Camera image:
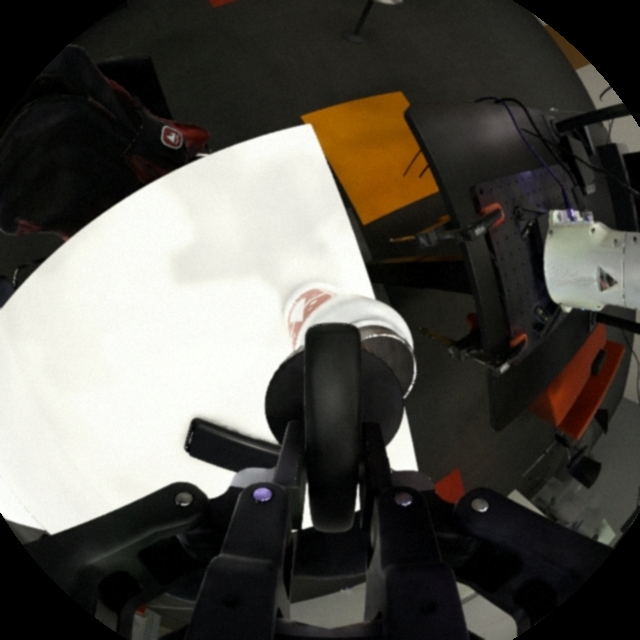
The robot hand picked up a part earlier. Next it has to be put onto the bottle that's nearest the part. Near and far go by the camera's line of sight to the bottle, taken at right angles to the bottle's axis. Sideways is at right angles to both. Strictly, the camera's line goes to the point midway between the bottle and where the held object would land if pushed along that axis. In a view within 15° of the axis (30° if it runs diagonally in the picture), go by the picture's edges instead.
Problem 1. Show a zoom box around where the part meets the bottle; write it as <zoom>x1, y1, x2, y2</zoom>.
<zoom>200, 280, 490, 570</zoom>
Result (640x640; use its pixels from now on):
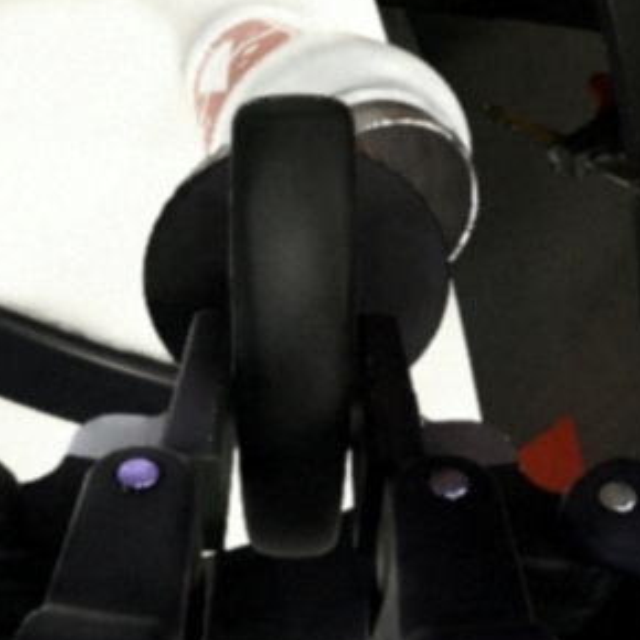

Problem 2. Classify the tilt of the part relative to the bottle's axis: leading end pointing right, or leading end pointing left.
right

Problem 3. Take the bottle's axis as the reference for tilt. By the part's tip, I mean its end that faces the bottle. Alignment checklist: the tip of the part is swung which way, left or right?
right

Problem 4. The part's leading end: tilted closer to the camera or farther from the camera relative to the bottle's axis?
farther

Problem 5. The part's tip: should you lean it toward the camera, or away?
toward
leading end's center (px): (297, 254)
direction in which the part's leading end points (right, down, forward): [0.06, -0.12, 0.99]
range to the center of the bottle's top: 16.2 cm
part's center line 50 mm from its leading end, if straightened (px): (360, 380)
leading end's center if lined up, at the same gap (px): (405, 232)
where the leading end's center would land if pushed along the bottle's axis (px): (288, 236)
